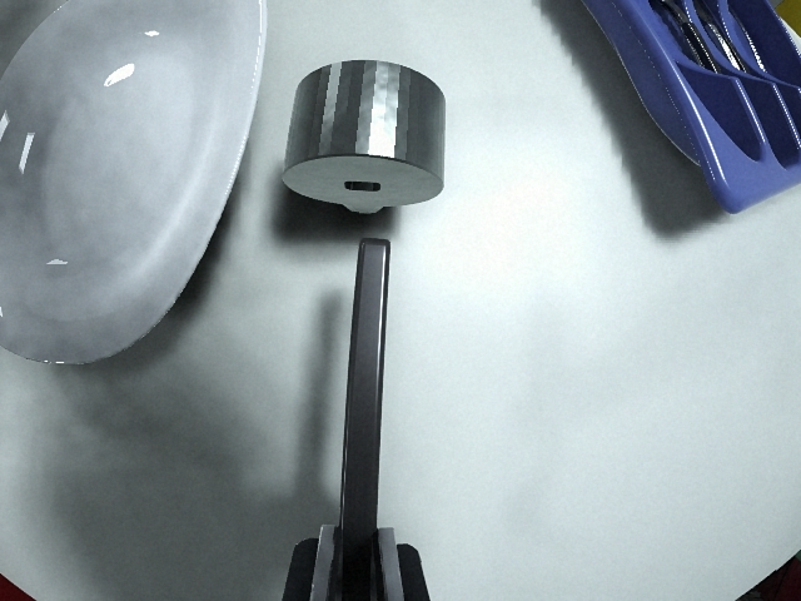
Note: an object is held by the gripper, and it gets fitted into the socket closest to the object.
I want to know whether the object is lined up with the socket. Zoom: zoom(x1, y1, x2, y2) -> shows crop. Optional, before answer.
zoom(290, 110, 530, 350)
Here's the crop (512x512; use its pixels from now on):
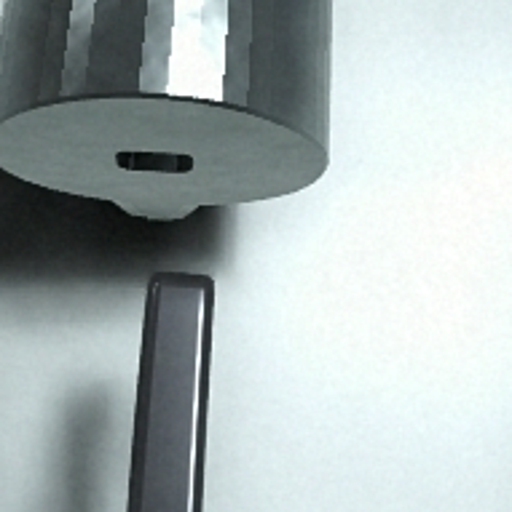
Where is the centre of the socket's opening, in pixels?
[154, 162]
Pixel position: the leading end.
[182, 273]
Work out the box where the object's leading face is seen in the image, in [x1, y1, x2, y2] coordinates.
[148, 266, 215, 281]
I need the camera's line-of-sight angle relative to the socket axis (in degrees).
72°
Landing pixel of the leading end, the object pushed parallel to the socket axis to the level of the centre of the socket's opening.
[190, 147]
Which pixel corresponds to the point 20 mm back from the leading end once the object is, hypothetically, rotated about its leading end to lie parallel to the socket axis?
[173, 422]
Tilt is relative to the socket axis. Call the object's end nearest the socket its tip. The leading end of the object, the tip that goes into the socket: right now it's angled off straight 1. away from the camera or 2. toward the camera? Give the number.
1
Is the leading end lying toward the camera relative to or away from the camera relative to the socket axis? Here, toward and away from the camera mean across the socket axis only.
toward
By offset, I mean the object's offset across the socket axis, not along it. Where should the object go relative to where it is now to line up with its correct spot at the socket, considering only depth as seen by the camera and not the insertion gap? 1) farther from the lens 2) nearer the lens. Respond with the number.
1
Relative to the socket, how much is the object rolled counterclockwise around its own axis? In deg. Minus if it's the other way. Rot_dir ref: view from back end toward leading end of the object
1
